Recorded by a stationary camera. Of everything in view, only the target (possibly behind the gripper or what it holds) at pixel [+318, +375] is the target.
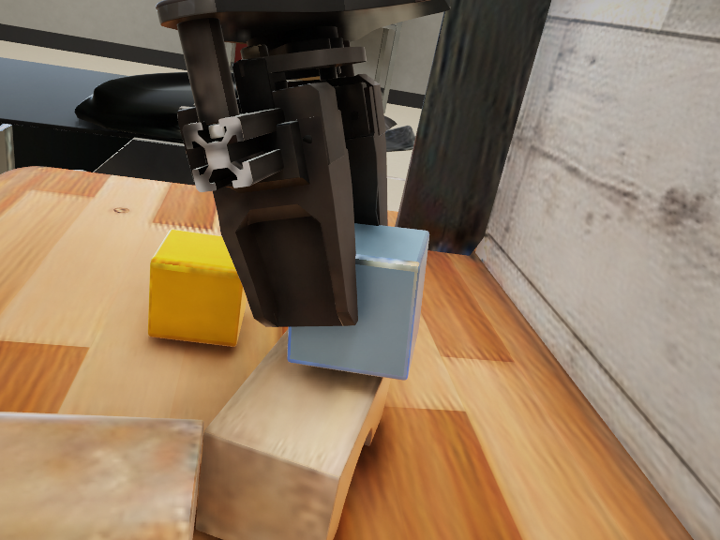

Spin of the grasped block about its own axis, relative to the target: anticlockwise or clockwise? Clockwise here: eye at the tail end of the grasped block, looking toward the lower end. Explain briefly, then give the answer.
Across its lower end, its midline runs from (302, 338) to (413, 355)
Matched to the target, that would run from (303, 336) to (412, 357)
So it's rolled about 4° anticlockwise
=> Anticlockwise
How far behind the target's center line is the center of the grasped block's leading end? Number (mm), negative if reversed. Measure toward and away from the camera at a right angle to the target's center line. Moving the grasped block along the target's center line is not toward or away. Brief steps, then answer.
Lower end at (357, 346), target at (318, 375)
Gap along the axis ≈ 3.9 mm
Pushed straight on, it lands at (354, 359)
Its miss has a component of 22.8 px away from the viewer
Scale that way ≈ 2.2 px/mm
Offset = 22.8 / 2.2 = 10.4 mm
=> +10.4
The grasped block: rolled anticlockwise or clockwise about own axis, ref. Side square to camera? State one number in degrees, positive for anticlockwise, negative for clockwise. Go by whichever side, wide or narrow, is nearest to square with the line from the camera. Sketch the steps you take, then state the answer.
Across its lower end, its midline runs from (302, 338) to (413, 355)
Square to the camera, that would run from (300, 342) to (413, 351)
So it's rolled about 9° clockwise
=> -9
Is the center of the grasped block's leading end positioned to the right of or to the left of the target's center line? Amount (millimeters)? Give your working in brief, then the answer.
Lower end at (357, 346), target at (318, 375)
Gap along the axis ≈ 3.9 mm
Pushed straight on, it lands at (354, 359)
Its miss has a component of 31.9 px to the right
Scale that way ≈ 3.93 px/mm
Offset = 31.9 / 3.93 = 8.1 mm
=> Right, 8.1 mm
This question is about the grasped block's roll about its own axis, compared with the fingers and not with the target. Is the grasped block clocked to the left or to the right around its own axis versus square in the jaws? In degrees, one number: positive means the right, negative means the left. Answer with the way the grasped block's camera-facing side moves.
+1
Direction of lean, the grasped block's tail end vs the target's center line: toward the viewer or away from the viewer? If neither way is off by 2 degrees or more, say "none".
Away
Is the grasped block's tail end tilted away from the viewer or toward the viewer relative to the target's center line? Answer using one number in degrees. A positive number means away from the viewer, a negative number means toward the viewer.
+4
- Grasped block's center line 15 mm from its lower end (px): (361, 293)
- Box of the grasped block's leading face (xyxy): [285, 316, 418, 383]
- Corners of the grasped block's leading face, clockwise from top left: (316, 316), (418, 331), (407, 383), (285, 364)
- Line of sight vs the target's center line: 55 degrees
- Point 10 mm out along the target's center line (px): (324, 341)
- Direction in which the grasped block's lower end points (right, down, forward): [-0.07, 0.94, 0.34]
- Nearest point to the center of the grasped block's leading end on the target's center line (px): (321, 362)
